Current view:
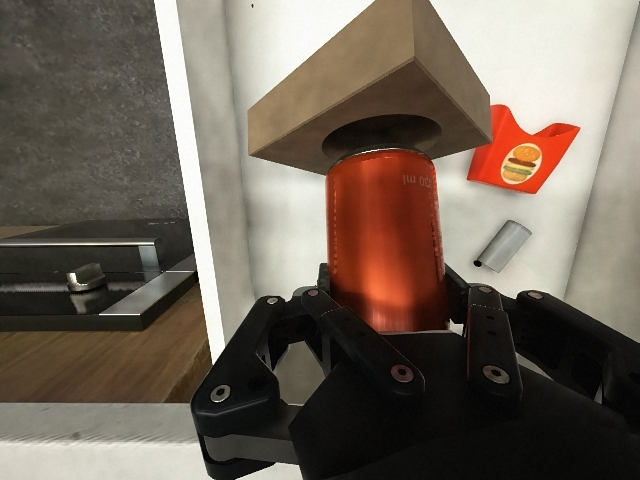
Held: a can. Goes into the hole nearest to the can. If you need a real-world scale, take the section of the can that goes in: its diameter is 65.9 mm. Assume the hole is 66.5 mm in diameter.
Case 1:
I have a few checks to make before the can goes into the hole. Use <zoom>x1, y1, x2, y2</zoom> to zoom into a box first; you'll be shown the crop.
<zoom>230, 40, 610, 420</zoom>
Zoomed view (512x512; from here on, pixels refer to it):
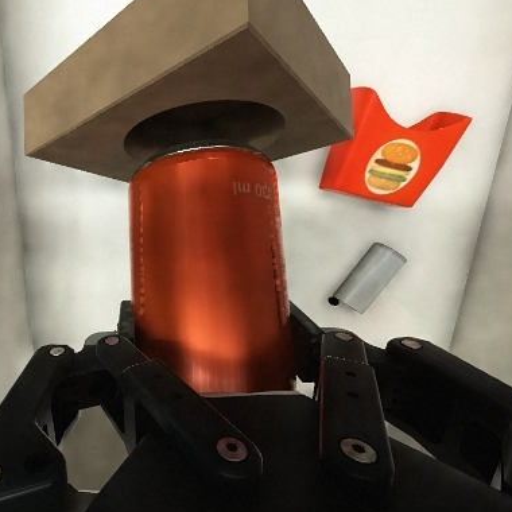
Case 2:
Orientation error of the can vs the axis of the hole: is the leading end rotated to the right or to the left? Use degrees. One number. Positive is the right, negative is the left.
-1
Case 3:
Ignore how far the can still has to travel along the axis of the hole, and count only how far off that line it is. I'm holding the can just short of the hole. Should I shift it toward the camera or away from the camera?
I should shift it toward the camera.
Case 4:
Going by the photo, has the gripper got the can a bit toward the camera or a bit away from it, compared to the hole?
A bit away from the camera, 12.1 mm.
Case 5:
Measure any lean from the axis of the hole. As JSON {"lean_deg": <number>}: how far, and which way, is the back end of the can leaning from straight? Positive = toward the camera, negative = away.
{"lean_deg": 5}
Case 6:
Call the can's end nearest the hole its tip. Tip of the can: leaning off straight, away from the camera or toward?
Away
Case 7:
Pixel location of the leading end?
(197, 166)
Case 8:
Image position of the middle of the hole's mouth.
(200, 141)
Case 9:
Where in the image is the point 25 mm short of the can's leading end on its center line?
(200, 218)
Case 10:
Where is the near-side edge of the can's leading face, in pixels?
(195, 137)
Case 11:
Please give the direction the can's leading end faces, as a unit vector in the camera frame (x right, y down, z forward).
[-0.03, -0.99, 0.14]
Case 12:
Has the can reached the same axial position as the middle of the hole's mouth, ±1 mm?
No
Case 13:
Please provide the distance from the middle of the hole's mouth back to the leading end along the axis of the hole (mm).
6.9 mm
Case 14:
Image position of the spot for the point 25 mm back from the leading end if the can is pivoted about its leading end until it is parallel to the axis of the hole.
(199, 220)
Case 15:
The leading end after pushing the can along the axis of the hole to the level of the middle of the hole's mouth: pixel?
(196, 152)
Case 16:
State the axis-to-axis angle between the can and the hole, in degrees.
5 degrees
